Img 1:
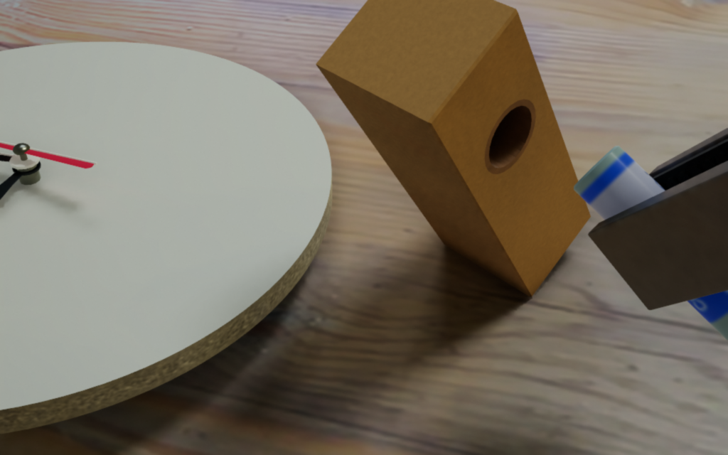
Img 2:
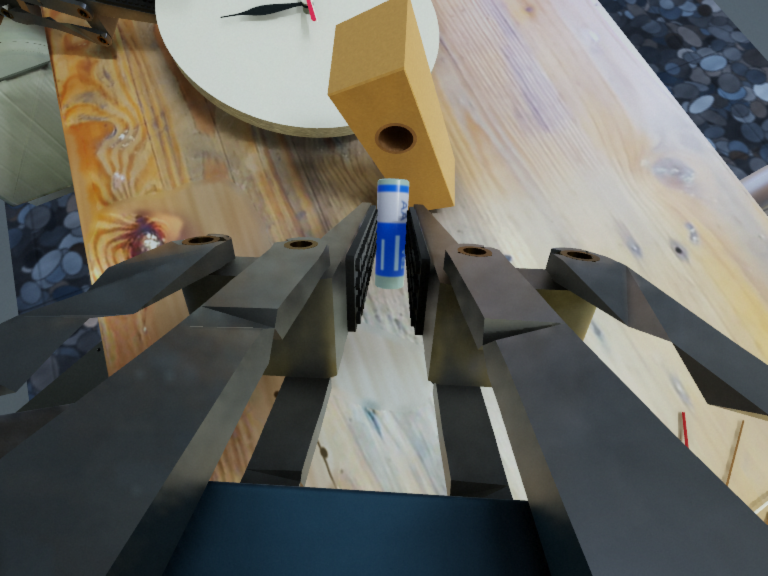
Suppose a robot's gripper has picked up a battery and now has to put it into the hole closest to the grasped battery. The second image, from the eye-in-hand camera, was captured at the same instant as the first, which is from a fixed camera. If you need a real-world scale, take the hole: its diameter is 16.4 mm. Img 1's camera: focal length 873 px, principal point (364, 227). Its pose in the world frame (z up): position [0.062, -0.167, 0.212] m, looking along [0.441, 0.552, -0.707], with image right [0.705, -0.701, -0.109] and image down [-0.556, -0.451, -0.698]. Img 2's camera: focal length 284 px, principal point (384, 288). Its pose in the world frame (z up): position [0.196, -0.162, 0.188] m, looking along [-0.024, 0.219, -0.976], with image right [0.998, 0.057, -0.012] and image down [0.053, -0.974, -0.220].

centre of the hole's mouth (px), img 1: (510, 137)
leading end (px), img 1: (594, 166)
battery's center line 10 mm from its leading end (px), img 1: (626, 197)
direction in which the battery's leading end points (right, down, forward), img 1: [-0.68, -0.71, 0.16]
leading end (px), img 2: (393, 180)
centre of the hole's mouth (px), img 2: (395, 139)
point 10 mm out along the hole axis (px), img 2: (394, 158)
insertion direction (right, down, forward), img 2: [0.06, -0.97, 0.22]
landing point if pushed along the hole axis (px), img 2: (396, 133)
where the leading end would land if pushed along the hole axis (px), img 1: (511, 125)
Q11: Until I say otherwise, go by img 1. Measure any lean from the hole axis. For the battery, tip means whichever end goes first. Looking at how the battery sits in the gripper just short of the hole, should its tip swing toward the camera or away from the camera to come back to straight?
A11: Its tip should swing 21° away from the camera.
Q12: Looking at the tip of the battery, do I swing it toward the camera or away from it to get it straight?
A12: Away
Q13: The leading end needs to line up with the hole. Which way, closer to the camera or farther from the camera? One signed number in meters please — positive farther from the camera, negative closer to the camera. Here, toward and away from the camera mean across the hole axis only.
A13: 0.0025
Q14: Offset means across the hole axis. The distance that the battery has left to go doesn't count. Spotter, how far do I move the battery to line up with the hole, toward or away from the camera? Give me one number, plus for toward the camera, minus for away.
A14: -2.5 mm
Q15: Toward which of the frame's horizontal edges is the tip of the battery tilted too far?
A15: Toward the top edge
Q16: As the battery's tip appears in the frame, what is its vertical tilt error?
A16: Tip tilted up
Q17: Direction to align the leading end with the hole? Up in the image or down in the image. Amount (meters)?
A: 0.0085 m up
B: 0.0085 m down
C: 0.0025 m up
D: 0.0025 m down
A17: D
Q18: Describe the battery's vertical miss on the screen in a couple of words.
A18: Too far up
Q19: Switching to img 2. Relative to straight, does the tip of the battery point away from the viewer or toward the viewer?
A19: toward
